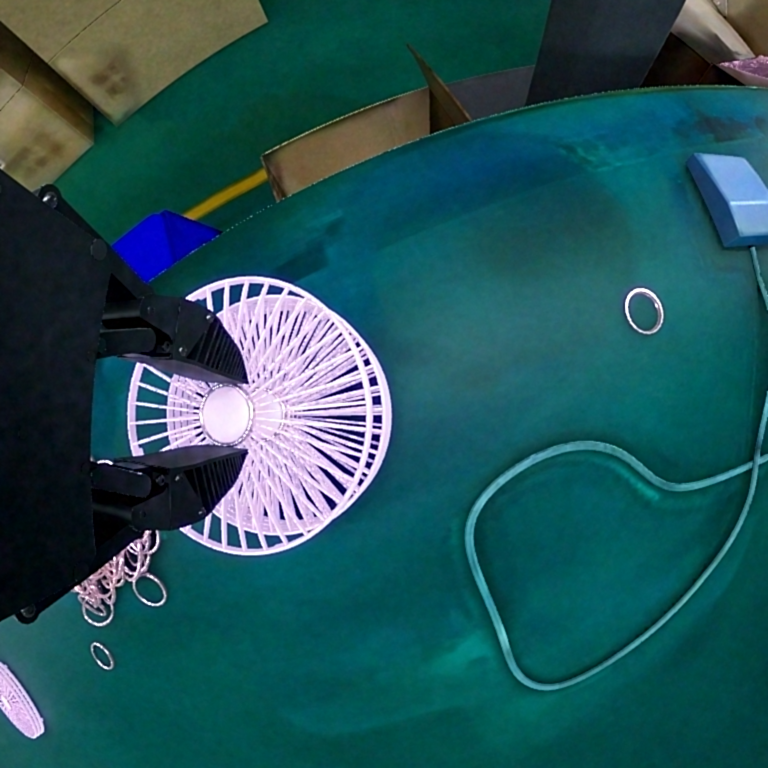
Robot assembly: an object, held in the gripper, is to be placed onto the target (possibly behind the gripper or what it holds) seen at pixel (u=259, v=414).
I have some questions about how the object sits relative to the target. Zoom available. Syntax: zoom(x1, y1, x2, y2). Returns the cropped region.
zoom(100, 230, 490, 620)
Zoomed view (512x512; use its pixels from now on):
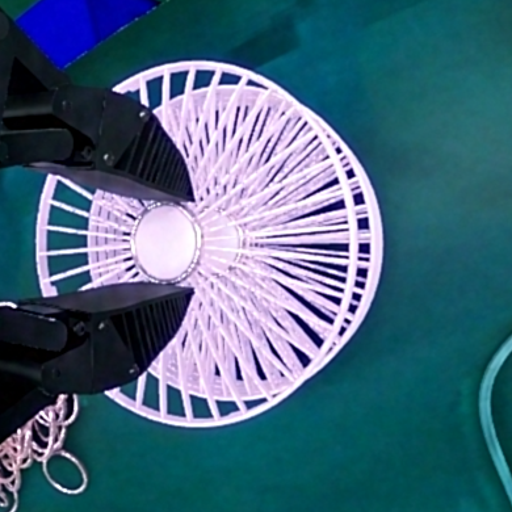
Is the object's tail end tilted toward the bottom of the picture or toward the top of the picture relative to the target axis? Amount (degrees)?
1 degree up
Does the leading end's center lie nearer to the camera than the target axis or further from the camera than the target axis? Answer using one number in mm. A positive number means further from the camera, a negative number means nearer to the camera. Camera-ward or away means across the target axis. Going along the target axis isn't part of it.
2.9
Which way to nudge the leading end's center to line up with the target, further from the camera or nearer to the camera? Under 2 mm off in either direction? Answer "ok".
nearer
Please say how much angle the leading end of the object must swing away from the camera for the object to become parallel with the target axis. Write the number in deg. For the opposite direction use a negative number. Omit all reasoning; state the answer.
0
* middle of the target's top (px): (210, 242)
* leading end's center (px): (179, 243)
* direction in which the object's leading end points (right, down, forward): [0.12, 0.09, 0.99]
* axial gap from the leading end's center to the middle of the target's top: 22.9 mm
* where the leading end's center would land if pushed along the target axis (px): (203, 243)
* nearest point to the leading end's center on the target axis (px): (185, 241)
